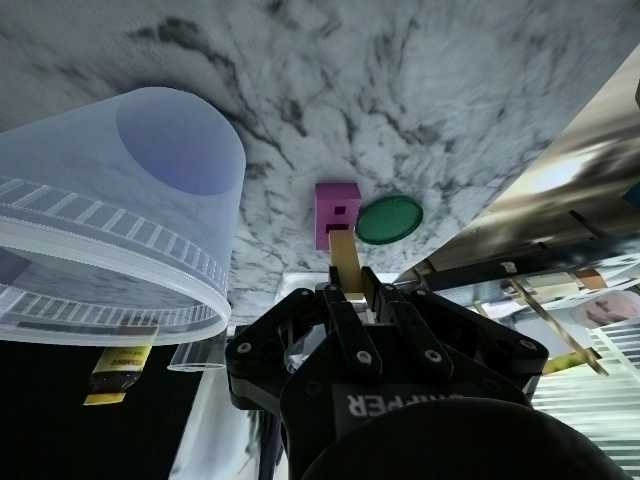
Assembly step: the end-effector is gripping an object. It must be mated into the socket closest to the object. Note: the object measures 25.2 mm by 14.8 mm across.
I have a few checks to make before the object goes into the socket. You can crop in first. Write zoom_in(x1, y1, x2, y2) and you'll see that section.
zoom_in(280, 220, 400, 340)
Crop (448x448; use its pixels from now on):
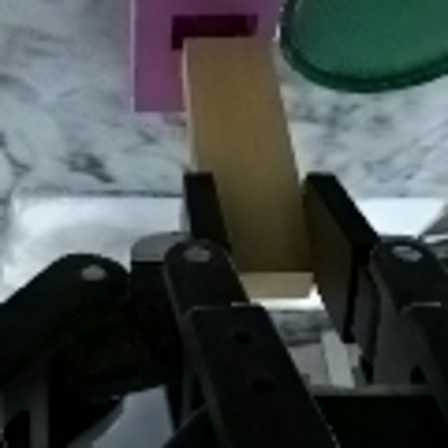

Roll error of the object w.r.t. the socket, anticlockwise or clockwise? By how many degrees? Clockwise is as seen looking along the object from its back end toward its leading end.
1° anticlockwise

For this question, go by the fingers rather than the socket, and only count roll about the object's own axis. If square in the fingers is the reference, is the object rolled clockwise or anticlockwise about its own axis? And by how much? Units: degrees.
1° anticlockwise

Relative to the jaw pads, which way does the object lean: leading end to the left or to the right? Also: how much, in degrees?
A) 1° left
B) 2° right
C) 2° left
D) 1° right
C

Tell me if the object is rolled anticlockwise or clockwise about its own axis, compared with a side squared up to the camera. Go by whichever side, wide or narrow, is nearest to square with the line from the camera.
clockwise

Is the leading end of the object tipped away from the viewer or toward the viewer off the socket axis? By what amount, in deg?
3° away

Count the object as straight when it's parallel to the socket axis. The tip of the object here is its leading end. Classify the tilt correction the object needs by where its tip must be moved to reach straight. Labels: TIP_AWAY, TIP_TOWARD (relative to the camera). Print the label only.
TIP_TOWARD

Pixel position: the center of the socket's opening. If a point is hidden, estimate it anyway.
(213, 32)

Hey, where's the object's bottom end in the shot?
(224, 53)

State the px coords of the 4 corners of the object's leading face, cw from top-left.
(183, 37), (268, 34), (262, 68), (181, 70)

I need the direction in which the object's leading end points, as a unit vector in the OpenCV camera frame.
[-0.04, -0.75, 0.66]

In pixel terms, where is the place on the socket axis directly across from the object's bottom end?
(217, 52)
